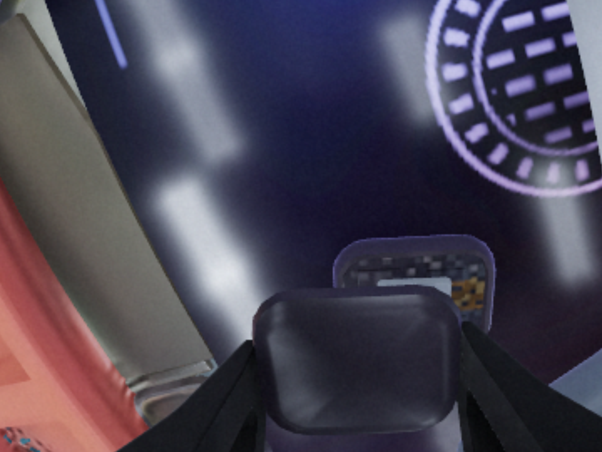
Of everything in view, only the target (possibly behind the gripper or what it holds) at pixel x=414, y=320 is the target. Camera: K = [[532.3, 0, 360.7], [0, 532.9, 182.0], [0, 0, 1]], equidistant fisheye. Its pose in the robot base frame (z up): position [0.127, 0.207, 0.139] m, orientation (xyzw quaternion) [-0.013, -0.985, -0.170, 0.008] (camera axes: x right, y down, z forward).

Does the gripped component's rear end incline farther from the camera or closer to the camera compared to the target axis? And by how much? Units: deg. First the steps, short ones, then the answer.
Leading end at (358, 362)
10 mm back along its center line: (359, 390)
If it were straight, that would be at (359, 394)
The difference has a component of 4.1 px closer to the camera
At about 3.78 px/mm, that's 4.1 / 3.78 = 1.1 mm
Its rear end leans asin(1.1 / 10) = 6° that way, so its leading end points farther from the camera
Answer: 6° closer
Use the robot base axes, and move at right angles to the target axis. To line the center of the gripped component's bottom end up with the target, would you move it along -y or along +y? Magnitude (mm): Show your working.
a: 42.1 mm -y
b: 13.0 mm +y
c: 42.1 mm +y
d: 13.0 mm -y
Move right ≈ 14.4 mm, along [-1.00, -0.09, 0.00]
Move farther from the camera ≈ 14.3 mm, along [-0.09, 1.00, 0.00]
y: 14.4 × -0.09 + 14.3 × 1.0 = 13.0 mm
Answer: b
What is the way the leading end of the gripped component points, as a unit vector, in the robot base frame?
[0.00, 0.11, -0.99]
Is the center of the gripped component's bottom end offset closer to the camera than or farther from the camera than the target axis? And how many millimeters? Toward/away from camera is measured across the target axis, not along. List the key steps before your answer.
Leading end at (358, 362), target at (414, 320)
Gap along the axis ≈ 33.6 mm
Pushed straight on, it lands at (356, 282)
Its miss has a component of 44.4 px closer to the camera
Scale that way ≈ 3.11 px/mm
Offset = 44.4 / 3.11 = 14.3 mm
Answer: 14.3 mm closer
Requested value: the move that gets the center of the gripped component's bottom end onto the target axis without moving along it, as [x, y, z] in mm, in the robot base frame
[-15.6, 12.8, 0.0]
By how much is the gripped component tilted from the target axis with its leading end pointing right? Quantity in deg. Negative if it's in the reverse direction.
-1
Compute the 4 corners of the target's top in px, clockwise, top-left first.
(377, 284), (453, 281), (448, 352), (378, 356)
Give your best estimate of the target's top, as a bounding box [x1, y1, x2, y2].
[377, 281, 453, 356]
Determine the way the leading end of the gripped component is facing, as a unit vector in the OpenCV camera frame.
[-0.02, -0.23, 0.97]
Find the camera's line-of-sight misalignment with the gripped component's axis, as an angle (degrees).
33
